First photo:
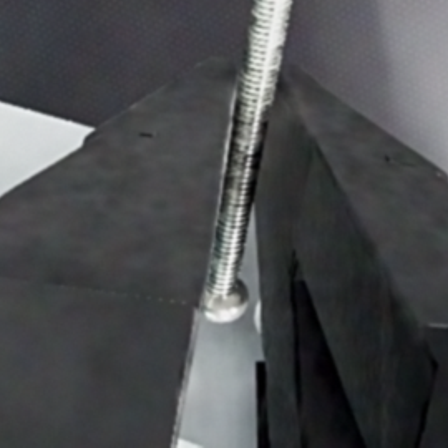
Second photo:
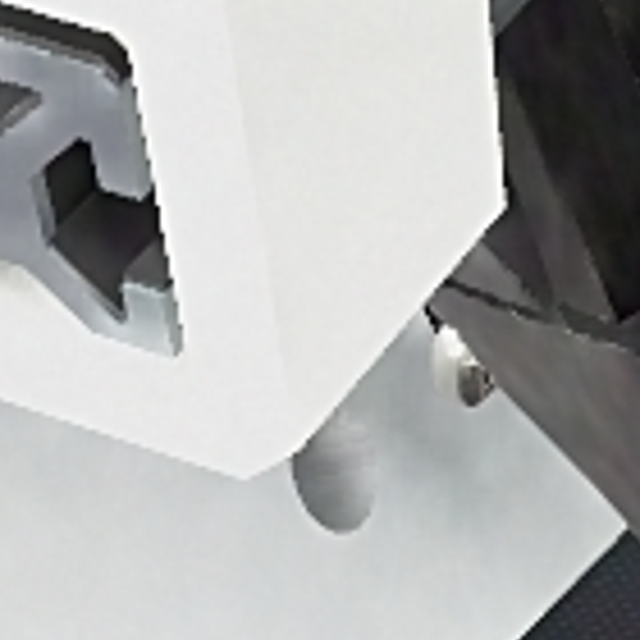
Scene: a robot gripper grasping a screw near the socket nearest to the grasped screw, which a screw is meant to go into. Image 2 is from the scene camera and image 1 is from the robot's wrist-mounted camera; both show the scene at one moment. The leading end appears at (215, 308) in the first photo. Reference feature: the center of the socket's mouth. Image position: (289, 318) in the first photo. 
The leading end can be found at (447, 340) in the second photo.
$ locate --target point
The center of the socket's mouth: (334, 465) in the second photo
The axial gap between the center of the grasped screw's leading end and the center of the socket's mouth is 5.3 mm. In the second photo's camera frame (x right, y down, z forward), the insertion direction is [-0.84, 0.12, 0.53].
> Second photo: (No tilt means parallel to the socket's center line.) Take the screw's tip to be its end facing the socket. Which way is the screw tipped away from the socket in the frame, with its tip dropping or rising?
rising
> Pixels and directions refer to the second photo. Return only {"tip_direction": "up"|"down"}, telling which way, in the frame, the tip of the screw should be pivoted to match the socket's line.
{"tip_direction": "down"}
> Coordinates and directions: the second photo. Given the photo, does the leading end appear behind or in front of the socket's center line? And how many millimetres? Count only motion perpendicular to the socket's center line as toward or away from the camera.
Behind, 6.7 mm
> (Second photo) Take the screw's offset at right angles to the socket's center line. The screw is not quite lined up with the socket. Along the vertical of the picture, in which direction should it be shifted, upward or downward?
Downward
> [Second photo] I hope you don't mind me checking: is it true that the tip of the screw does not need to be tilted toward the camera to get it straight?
Yes
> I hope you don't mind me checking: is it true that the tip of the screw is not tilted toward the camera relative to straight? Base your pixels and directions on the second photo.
No
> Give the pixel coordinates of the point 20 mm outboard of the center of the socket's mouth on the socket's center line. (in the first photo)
(299, 240)
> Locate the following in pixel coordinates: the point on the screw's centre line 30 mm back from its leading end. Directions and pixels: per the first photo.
(257, 82)
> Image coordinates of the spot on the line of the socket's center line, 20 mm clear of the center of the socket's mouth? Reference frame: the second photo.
(610, 412)
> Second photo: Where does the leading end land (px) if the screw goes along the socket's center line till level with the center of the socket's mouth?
(379, 355)
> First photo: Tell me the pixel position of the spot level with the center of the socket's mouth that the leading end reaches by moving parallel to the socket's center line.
(215, 326)
